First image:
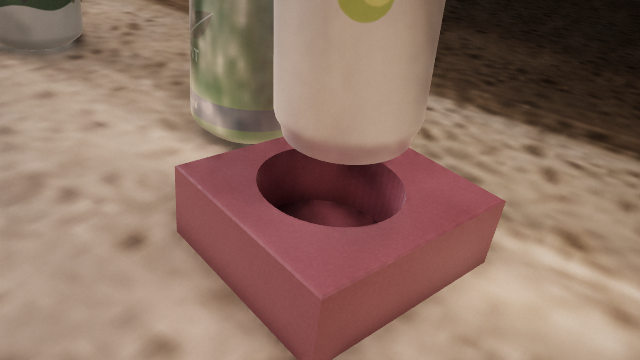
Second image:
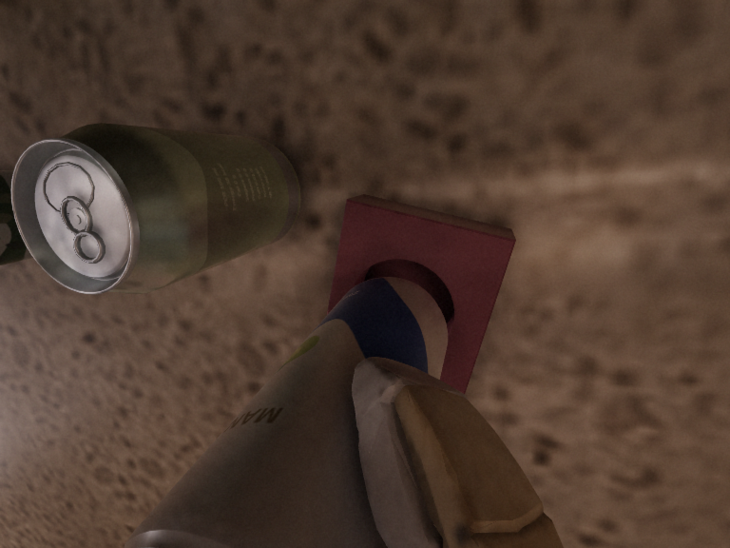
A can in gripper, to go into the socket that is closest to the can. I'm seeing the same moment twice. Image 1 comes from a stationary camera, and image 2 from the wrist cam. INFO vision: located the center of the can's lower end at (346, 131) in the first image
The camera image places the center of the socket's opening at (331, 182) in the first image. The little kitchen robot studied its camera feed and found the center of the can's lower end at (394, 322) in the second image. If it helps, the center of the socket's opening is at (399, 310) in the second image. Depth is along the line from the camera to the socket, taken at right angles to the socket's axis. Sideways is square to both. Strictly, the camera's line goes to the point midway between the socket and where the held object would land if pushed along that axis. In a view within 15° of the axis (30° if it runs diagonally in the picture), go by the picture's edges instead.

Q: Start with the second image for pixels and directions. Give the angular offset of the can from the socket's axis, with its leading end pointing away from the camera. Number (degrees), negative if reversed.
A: -4.4
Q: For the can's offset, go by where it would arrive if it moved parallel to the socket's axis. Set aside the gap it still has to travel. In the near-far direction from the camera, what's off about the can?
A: It's too near the camera.
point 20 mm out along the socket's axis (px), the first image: (338, 135)
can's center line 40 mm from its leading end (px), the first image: (356, 22)
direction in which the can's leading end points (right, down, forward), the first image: [-0.05, 0.83, 0.55]
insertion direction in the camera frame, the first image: [-0.11, 0.85, 0.51]
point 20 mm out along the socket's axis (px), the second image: (391, 325)
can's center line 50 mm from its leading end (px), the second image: (362, 383)
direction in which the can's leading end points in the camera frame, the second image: [0.30, -0.34, 0.89]
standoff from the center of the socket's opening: 21 mm
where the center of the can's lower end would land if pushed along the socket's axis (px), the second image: (402, 306)
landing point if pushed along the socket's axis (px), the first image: (339, 181)
